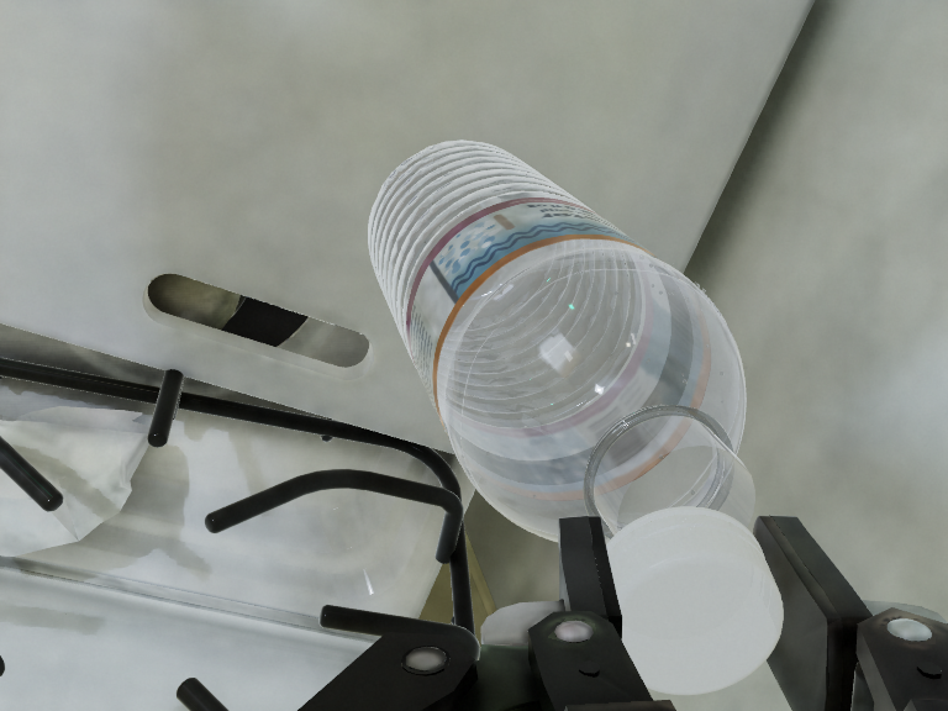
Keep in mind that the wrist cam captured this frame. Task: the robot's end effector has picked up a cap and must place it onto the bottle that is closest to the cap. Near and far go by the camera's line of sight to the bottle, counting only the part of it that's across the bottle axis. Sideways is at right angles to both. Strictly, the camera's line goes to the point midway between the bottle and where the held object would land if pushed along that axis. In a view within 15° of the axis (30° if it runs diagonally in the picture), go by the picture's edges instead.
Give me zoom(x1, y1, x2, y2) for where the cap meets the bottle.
zoom(510, 300, 890, 680)
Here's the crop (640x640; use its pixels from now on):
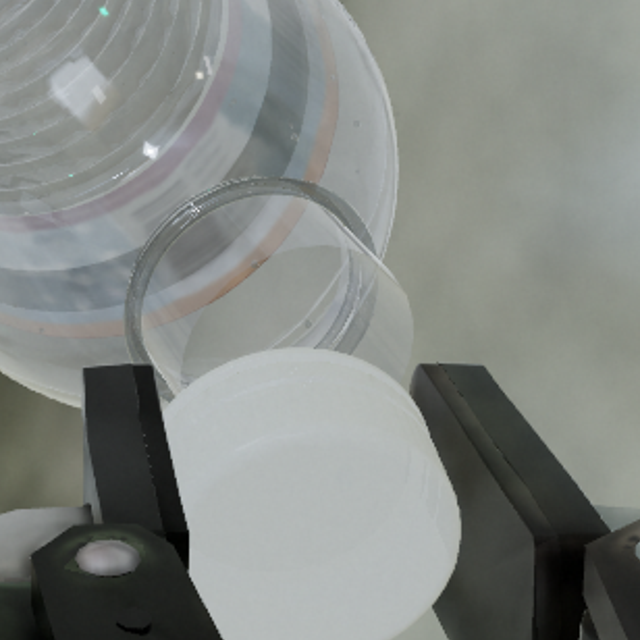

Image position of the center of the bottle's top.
(257, 303)

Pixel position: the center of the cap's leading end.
(283, 471)

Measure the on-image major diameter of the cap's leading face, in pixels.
295

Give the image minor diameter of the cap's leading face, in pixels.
234

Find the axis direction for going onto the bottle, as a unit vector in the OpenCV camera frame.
[-0.22, -0.36, 0.91]

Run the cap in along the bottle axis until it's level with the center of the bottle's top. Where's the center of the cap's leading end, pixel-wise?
(224, 388)

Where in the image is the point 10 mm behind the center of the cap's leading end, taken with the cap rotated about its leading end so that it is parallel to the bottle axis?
(328, 532)

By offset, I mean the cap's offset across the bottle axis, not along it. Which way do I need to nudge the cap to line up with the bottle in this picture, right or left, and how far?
Right, 8.2 mm

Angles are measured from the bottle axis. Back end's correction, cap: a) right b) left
a

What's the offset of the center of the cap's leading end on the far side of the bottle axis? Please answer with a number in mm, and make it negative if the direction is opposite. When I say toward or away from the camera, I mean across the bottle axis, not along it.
6.3
